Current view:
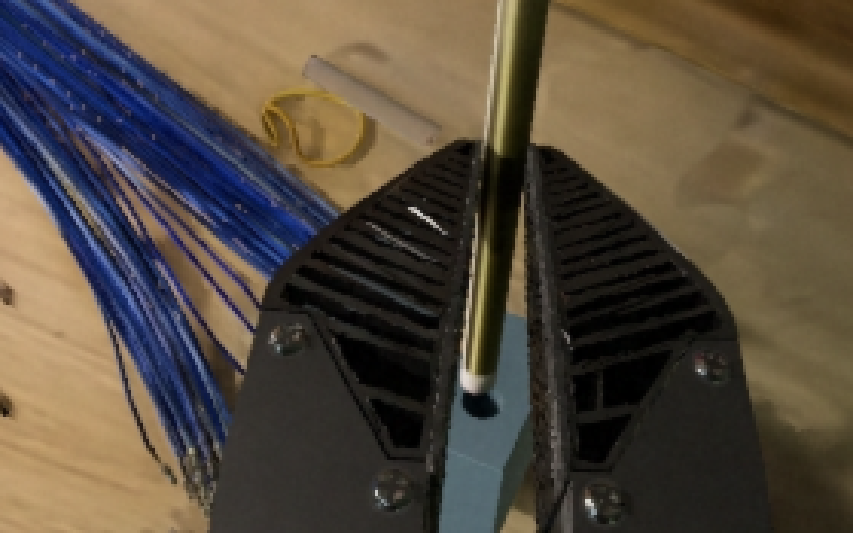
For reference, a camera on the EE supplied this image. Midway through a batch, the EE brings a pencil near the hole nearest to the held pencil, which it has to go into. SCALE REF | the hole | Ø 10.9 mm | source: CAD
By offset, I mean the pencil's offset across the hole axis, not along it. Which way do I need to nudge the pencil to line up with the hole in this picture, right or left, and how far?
Right, 2 mm
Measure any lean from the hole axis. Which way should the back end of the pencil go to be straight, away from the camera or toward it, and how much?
Toward the camera, 4 degrees.
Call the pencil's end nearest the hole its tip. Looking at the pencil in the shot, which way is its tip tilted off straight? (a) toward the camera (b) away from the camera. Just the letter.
a
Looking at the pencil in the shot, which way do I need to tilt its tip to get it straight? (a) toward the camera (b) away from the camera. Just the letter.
b
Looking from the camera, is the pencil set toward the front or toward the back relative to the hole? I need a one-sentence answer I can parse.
It is set toward the front.
